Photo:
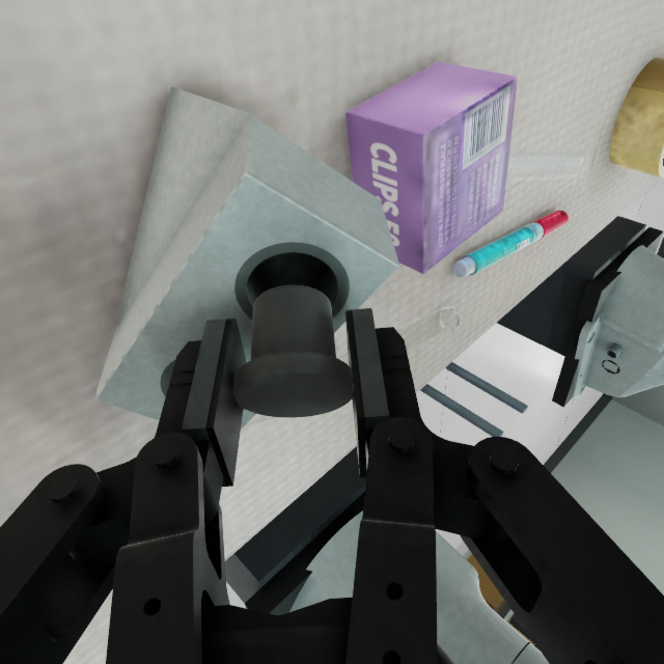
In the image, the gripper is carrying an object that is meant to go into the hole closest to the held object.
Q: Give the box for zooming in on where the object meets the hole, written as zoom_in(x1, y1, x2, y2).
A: zoom_in(150, 220, 420, 490)
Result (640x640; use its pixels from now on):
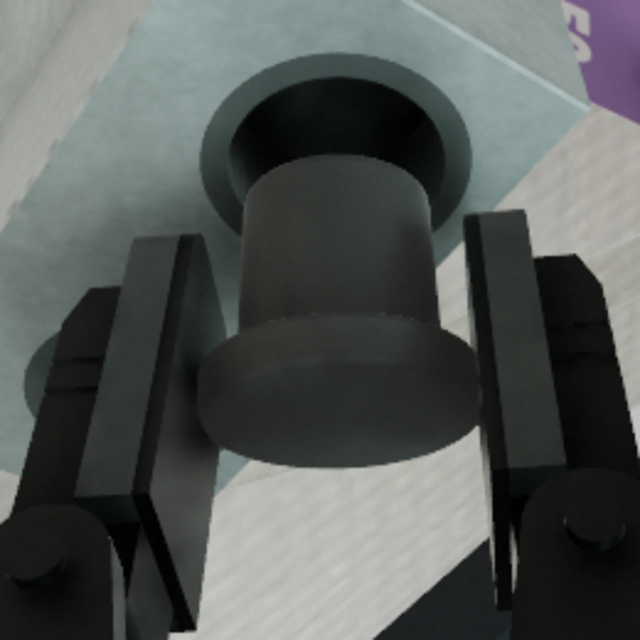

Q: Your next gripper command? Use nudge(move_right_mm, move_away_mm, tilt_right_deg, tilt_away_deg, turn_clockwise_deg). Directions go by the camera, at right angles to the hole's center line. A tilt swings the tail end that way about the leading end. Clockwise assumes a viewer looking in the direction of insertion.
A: nudge(0.3, 0.2, 1, -18, 0)

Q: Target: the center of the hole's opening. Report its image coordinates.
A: (337, 167)

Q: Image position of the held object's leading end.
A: (336, 200)

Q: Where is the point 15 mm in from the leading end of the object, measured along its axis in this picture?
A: (339, 315)

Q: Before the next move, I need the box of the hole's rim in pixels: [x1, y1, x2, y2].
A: [227, 77, 445, 247]

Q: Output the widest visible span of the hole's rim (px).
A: 217

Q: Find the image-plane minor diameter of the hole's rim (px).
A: 169

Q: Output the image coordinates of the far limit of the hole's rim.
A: (340, 247)

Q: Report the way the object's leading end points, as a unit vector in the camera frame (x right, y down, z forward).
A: [-0.06, -0.87, 0.48]

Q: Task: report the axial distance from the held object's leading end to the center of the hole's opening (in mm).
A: 6.3

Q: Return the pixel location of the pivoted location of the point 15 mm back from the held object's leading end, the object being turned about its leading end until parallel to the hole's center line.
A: (340, 290)

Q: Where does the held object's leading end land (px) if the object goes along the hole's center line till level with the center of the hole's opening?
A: (335, 166)

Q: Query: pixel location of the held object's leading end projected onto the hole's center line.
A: (338, 201)

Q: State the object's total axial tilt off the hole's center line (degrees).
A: 18
